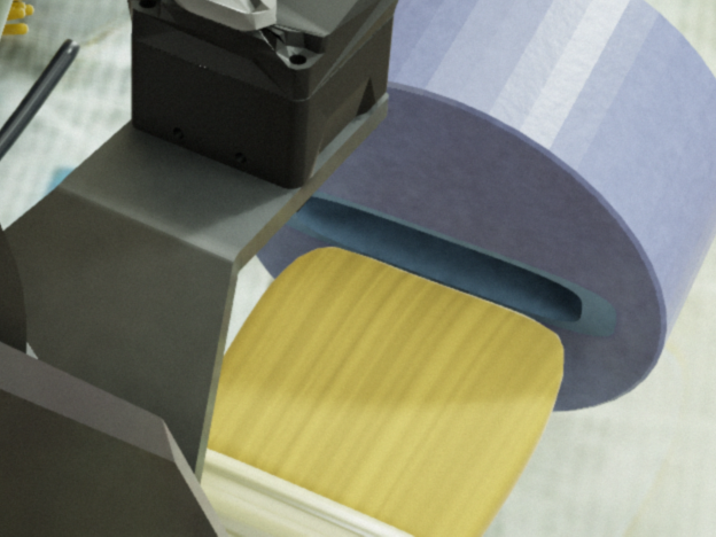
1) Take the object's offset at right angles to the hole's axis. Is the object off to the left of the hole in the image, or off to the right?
It's off to the right.
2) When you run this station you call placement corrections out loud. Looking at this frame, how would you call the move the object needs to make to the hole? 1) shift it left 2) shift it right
1
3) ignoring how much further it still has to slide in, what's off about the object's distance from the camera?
it's too far
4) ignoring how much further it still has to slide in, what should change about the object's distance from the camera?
make it closer
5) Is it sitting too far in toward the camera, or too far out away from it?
Too far out away from it
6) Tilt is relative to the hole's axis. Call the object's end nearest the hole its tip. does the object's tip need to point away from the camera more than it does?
no
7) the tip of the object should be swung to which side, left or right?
left
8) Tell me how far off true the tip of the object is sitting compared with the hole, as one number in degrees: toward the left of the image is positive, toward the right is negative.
-2.9°
